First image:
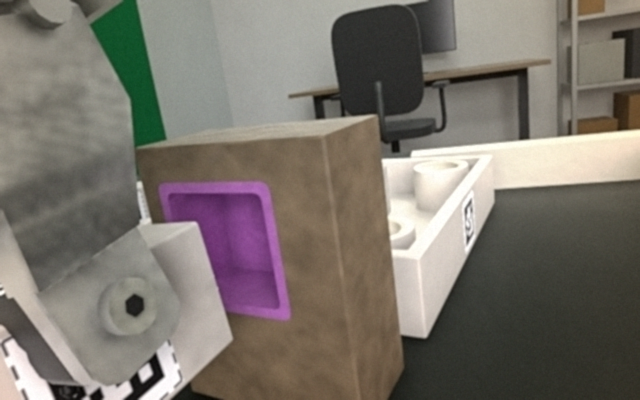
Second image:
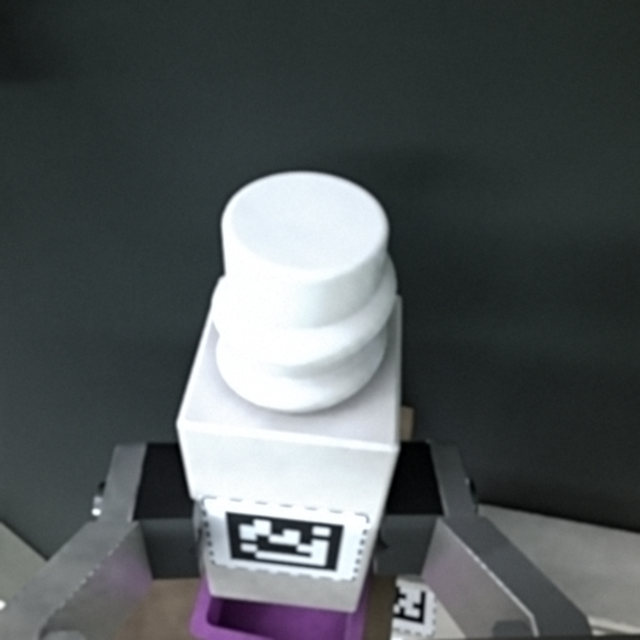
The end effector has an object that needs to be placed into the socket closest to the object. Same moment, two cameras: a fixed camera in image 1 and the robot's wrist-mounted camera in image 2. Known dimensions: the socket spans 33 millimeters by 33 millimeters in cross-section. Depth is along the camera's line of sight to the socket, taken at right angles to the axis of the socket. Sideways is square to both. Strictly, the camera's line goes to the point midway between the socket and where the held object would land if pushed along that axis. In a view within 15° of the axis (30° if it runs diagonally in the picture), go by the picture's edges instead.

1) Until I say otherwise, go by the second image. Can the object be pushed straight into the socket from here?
No. Twist the object 5° clockwise, as seen from its back end. Then guide it straight in.
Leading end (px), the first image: (171, 281)
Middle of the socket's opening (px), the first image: (222, 250)
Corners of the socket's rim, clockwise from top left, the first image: (166, 192), (260, 192), (281, 310), (190, 297)
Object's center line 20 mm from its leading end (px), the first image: (101, 326)
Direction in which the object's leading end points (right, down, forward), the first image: [0.45, -0.32, 0.83]
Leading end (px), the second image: (291, 534)
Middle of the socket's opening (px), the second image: (289, 567)
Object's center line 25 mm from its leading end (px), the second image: (294, 477)
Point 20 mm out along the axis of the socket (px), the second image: (291, 534)
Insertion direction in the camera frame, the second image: [-0.06, 0.66, 0.75]
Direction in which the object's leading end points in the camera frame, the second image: [-0.05, 0.68, 0.73]
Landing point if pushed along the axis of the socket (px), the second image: (289, 566)
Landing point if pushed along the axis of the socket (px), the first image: (222, 250)
